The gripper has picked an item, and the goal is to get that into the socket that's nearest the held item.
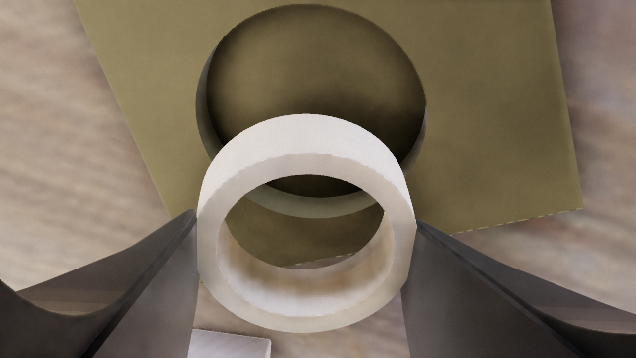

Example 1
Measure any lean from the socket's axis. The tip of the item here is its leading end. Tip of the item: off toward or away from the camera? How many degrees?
Toward, 2°
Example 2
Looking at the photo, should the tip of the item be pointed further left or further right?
It should be pointed further right.
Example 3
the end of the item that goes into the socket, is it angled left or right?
left
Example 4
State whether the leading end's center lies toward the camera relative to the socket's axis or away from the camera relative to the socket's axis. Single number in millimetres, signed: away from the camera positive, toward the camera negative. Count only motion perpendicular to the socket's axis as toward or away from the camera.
16
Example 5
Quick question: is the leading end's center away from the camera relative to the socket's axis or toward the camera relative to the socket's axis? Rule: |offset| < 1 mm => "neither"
Away
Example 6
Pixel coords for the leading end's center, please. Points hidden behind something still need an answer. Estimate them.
(304, 205)
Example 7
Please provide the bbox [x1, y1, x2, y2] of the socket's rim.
[195, 3, 426, 218]
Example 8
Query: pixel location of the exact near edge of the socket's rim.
(338, 7)
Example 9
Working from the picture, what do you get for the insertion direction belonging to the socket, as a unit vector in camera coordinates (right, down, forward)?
[0.11, -0.47, 0.88]
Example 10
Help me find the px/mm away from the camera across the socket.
4.6
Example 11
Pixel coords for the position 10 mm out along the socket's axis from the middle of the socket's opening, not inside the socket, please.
(303, 139)
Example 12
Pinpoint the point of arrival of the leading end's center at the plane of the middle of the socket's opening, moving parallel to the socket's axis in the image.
(308, 188)
